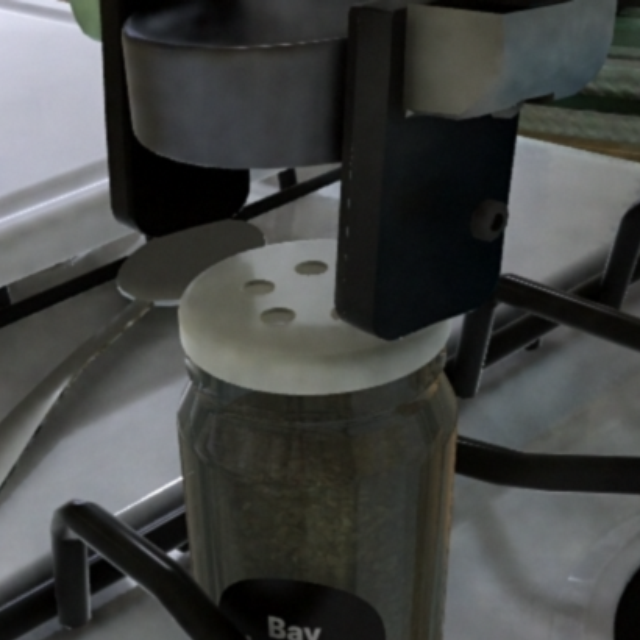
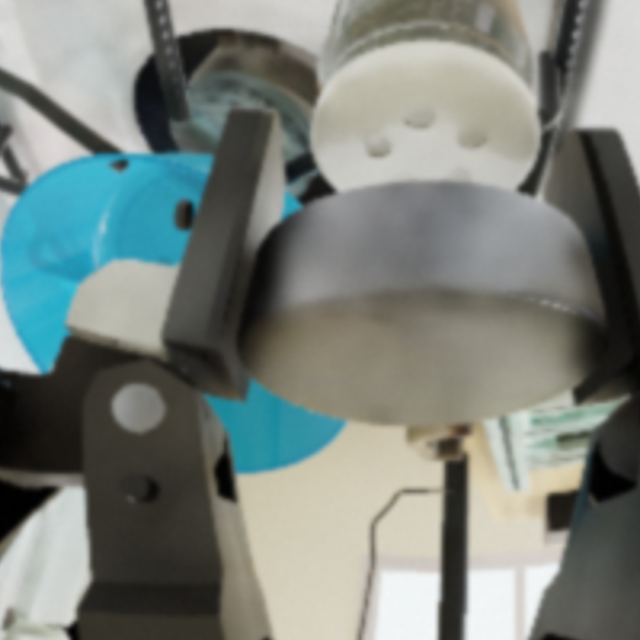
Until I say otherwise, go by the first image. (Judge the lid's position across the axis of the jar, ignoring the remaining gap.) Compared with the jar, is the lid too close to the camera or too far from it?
Too close
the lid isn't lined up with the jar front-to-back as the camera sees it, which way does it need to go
back, away from the camera
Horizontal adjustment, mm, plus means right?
1.2 mm
